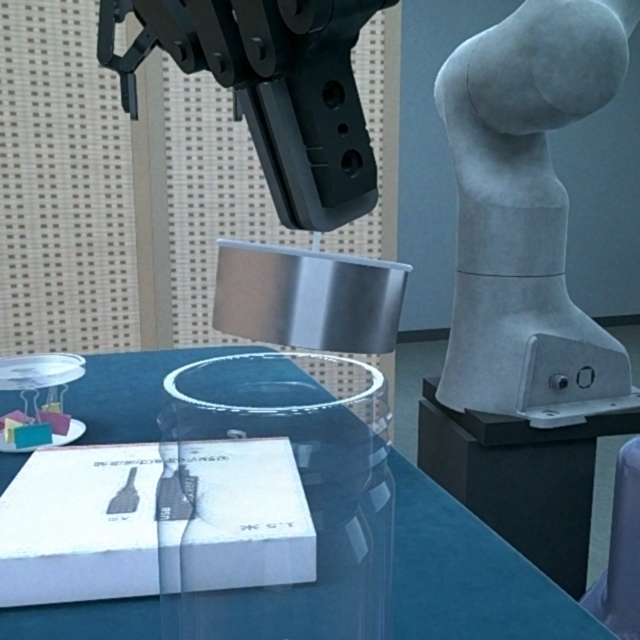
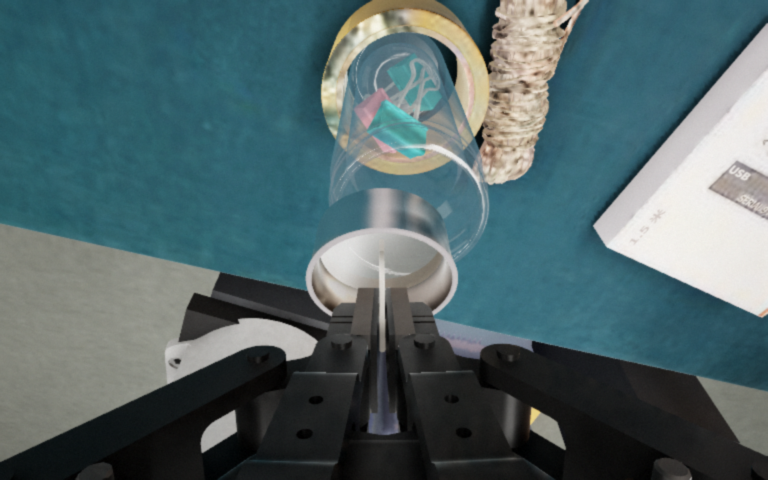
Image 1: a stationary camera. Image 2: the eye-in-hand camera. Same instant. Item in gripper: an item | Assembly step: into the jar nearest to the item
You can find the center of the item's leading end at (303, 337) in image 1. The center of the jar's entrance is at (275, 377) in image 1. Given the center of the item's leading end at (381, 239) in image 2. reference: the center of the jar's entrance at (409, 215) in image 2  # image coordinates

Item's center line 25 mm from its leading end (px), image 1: (316, 241)
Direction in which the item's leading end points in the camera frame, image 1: [-0.13, 0.99, 0.08]
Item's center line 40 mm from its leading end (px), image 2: (382, 330)
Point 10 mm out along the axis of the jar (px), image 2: (410, 229)
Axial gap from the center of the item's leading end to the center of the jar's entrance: 13 mm
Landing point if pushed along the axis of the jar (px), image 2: (381, 220)
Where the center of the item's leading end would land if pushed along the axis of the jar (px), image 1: (303, 384)
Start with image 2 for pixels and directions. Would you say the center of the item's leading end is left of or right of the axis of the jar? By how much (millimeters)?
Left, 11 mm
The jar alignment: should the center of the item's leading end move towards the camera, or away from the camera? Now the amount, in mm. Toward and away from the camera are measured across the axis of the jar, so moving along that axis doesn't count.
Towards, 2 mm
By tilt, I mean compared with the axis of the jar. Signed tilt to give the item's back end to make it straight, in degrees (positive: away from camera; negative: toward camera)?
-10°
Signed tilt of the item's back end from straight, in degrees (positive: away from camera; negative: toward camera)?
+10°
